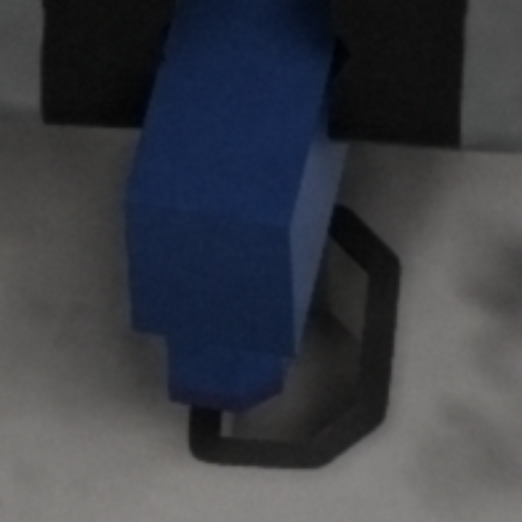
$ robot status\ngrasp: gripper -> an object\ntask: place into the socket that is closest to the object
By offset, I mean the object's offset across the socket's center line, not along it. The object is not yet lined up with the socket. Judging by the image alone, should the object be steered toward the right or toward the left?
Toward the right
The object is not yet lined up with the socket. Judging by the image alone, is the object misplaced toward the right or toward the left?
Toward the left
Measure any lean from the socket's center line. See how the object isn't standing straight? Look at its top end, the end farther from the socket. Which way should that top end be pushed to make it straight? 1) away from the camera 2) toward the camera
2
